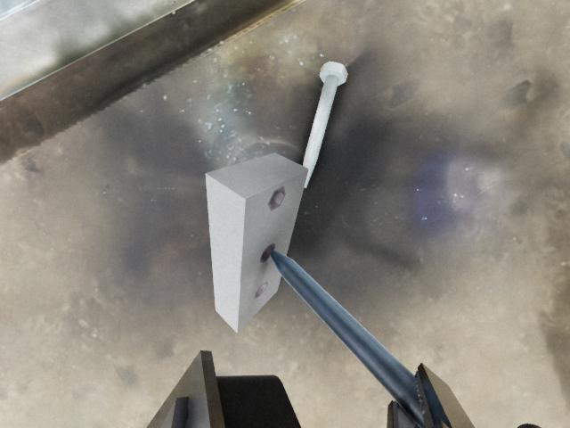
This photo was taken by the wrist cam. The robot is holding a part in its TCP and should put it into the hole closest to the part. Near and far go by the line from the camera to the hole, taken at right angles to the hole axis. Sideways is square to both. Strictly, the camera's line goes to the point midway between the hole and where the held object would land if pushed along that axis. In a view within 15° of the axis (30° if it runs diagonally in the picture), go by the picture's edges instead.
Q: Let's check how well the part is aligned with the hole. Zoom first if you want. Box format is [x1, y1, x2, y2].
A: [230, 220, 330, 320]
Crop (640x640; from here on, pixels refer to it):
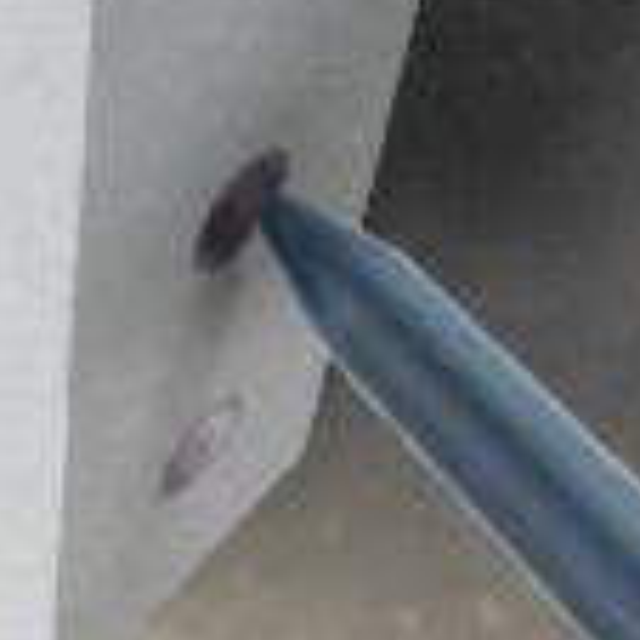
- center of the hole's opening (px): (241, 211)
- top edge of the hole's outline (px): (278, 161)
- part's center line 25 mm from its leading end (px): (388, 327)
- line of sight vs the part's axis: 54°
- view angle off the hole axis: 68°
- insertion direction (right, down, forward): [-0.77, -0.48, 0.41]
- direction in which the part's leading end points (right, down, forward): [-0.61, -0.46, 0.64]
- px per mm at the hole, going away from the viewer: 2.8
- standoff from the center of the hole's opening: 4 mm
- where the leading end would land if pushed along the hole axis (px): (244, 186)

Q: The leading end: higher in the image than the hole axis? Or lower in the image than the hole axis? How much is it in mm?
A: 3 mm higher

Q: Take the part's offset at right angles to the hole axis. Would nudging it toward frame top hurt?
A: Yes

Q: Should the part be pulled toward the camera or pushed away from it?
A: pushed

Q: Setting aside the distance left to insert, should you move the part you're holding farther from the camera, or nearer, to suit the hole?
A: Farther

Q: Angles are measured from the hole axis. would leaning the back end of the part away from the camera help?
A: yes
